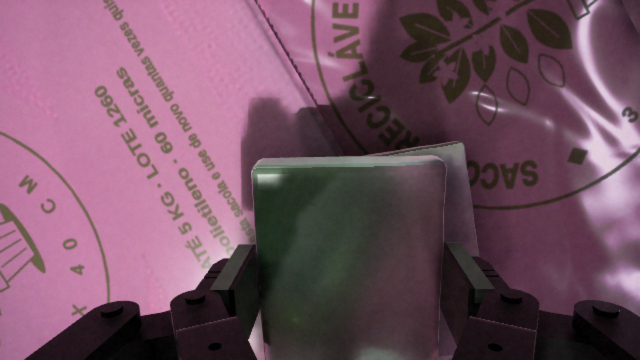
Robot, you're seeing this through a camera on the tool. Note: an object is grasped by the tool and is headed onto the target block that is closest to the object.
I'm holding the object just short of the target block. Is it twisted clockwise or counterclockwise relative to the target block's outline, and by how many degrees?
Clockwise, 8 degrees.
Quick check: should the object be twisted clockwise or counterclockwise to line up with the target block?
counterclockwise
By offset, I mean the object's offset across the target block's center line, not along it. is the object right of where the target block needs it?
no
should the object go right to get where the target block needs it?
yes
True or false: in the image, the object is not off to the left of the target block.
False
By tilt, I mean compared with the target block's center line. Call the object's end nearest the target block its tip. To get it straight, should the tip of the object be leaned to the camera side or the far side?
Lean it 9° to the far side.
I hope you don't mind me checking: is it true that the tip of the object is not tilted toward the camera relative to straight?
No
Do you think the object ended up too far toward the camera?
Yes
